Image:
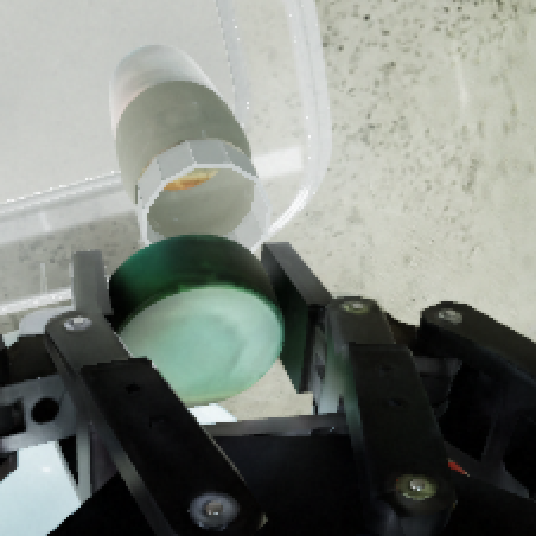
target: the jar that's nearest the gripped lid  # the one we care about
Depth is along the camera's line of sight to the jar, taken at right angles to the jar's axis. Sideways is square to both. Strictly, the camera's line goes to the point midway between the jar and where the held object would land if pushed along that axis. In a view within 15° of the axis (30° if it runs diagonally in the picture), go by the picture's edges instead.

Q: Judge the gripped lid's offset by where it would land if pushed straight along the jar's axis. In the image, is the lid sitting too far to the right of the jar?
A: No
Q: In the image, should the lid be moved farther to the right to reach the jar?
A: Yes
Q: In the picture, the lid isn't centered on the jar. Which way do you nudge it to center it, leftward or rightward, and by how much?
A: Rightward, 11.6 mm
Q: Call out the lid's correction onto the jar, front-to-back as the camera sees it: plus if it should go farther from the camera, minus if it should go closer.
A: -1.5 mm
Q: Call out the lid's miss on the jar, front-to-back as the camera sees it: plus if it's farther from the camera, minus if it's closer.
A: +1.5 mm
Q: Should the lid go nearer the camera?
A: Yes
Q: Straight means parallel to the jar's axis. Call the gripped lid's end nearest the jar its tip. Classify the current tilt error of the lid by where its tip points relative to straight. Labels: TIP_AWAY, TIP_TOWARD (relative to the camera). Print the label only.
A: TIP_TOWARD
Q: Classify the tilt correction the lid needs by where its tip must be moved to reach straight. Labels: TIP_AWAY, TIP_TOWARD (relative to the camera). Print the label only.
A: TIP_AWAY
